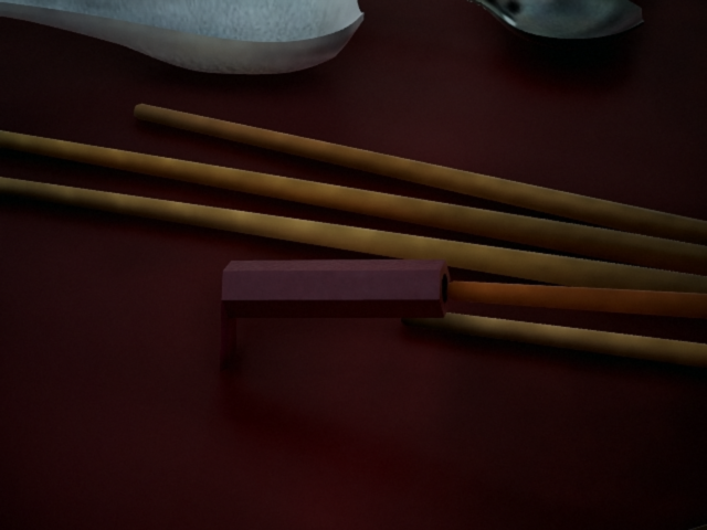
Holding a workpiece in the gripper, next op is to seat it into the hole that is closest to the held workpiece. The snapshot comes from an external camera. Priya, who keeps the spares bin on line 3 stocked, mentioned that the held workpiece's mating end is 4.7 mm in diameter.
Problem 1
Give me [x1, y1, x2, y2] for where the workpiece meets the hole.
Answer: [400, 210, 560, 370]
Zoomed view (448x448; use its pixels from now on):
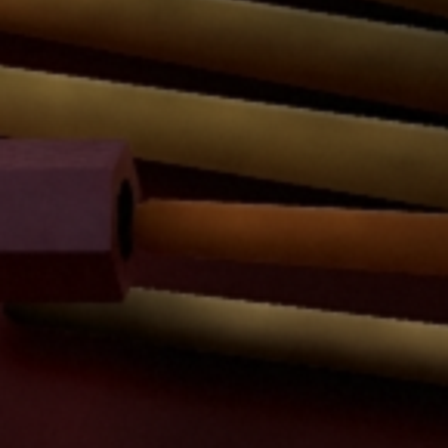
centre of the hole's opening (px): (125, 220)
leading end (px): (135, 226)
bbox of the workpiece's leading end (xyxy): [129, 198, 142, 253]
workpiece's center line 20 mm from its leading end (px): (395, 241)
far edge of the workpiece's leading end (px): (142, 226)
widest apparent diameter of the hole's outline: 84 px
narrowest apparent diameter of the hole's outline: 17 px
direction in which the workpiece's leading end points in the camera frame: [-0.96, -0.06, 0.27]
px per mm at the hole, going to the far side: 2.7
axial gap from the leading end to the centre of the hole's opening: 0.7 mm
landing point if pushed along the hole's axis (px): (126, 226)
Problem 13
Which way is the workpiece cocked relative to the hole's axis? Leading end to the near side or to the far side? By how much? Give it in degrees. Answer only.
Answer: far side, 2 degrees
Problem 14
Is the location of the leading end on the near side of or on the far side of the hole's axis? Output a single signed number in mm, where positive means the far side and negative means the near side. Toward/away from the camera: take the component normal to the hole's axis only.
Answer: 0.4
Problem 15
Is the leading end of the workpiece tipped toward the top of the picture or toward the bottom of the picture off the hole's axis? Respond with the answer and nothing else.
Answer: up
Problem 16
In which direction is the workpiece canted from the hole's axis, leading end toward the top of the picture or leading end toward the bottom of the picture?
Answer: up
